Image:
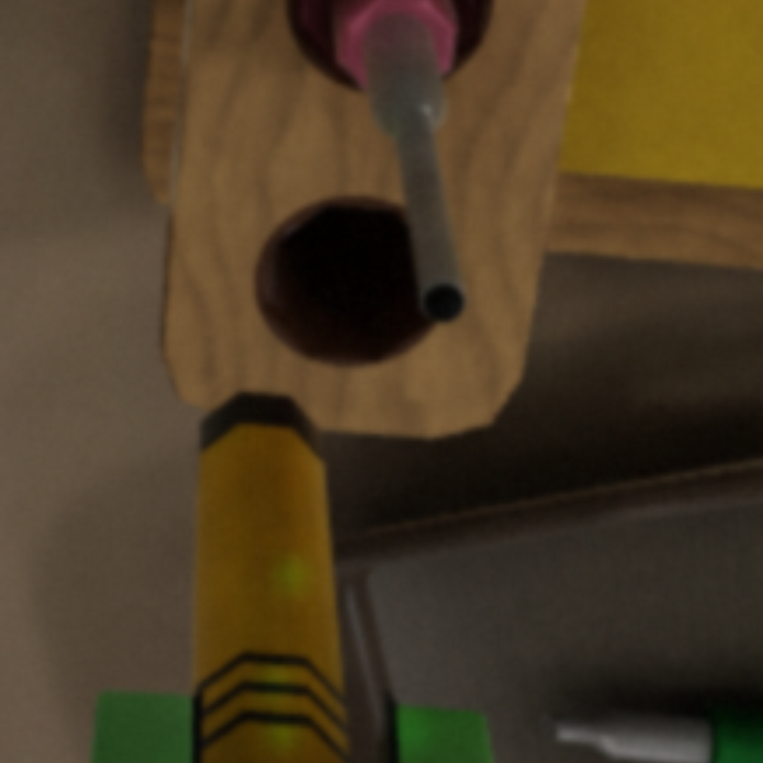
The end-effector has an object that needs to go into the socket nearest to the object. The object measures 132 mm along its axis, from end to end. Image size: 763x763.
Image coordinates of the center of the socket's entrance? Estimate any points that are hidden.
[352, 282]
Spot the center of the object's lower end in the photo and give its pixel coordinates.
[258, 442]
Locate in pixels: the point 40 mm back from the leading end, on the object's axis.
[265, 665]
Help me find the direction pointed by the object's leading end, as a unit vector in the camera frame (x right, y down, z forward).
[-0.01, -0.29, 0.96]
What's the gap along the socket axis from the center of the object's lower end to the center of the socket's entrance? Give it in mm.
33 mm
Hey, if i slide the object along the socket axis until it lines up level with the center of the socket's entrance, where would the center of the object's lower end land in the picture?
[256, 286]
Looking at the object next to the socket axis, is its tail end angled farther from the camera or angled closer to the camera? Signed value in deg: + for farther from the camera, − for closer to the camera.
-5
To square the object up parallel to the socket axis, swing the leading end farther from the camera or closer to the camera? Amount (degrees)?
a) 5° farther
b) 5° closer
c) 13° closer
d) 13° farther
b
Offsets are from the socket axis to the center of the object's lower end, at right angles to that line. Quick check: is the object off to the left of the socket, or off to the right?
It's off to the left.
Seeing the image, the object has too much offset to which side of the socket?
The left
